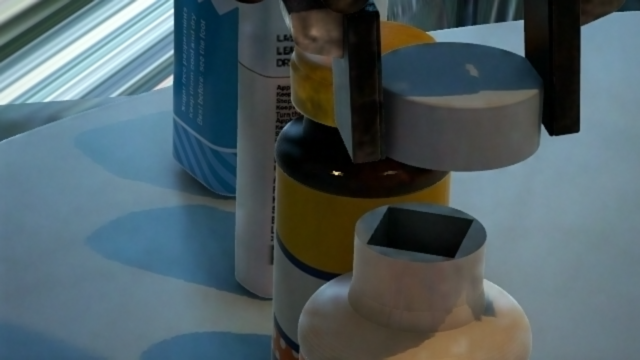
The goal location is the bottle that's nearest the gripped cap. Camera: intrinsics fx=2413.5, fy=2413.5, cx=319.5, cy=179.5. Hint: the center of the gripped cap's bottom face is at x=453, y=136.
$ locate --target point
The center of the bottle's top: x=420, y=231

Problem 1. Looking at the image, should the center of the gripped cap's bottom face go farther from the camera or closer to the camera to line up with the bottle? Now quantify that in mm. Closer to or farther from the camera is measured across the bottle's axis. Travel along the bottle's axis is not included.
farther, 8 mm

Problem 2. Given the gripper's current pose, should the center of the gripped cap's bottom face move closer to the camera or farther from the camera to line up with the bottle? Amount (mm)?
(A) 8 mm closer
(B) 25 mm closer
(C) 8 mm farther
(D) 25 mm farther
C

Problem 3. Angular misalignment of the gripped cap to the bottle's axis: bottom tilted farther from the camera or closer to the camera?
closer

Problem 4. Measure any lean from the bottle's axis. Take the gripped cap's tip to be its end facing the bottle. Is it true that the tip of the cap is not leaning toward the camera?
No

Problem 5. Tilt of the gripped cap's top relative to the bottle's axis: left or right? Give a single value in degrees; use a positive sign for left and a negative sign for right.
0

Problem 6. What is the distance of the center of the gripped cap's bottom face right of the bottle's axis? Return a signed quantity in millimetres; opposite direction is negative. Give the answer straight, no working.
+6

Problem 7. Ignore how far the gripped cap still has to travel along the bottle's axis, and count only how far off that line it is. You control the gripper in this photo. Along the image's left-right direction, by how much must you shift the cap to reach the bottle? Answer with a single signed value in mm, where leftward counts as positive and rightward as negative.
+6 mm

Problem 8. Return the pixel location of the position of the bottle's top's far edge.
x=422, y=202

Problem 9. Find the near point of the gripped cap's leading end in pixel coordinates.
x=451, y=171

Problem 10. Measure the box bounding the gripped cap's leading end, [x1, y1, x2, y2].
[367, 103, 540, 171]

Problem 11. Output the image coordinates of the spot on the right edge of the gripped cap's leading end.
x=540, y=140

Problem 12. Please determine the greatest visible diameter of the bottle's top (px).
131 px

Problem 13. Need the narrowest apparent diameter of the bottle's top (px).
59 px

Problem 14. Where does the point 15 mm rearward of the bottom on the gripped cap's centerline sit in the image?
x=456, y=74

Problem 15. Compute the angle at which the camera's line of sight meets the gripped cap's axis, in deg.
67 degrees

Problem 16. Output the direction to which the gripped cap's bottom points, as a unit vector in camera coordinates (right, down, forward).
[-0.03, 0.91, 0.41]

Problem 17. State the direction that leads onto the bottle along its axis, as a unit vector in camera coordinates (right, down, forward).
[-0.03, 0.90, 0.44]

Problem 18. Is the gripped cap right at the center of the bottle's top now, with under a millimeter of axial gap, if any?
no

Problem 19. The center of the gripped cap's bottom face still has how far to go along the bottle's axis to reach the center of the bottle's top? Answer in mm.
29 mm

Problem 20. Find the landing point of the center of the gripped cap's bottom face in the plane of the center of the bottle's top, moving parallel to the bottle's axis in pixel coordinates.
x=446, y=248

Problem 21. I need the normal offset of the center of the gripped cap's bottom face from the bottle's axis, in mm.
10 mm
